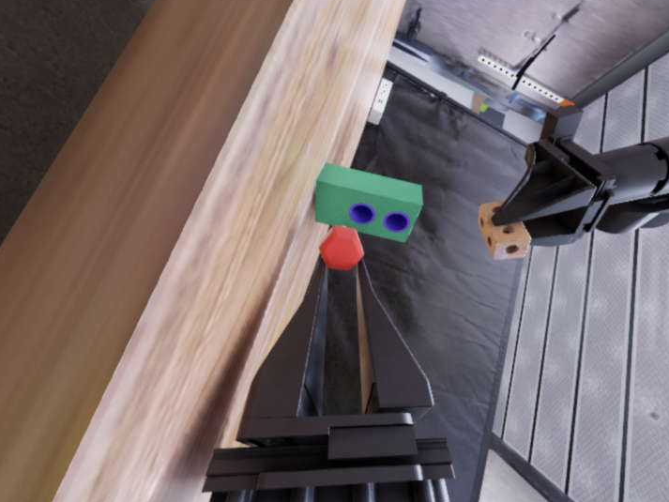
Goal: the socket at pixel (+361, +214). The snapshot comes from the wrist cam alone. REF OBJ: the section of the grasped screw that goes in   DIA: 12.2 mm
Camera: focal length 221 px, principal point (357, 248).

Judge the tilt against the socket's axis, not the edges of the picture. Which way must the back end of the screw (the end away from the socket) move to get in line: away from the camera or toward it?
Away from the camera

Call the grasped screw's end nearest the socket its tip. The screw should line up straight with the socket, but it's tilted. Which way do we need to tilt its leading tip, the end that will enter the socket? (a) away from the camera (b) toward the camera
b

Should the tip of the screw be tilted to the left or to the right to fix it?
The tip should be tilted to the right.

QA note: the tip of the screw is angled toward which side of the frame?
Left

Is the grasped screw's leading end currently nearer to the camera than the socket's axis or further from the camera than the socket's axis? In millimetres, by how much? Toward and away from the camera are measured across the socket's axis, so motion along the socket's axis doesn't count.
3.7 mm further

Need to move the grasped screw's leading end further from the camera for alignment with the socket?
No
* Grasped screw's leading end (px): (341, 233)
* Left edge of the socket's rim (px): (351, 211)
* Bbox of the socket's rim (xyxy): [351, 205, 372, 222]
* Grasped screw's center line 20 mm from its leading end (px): (341, 243)
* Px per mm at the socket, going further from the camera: 1.0
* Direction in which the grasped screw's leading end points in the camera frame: [-0.08, -0.39, 0.92]
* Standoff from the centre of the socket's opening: 22.2 mm
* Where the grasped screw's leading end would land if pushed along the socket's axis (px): (347, 213)
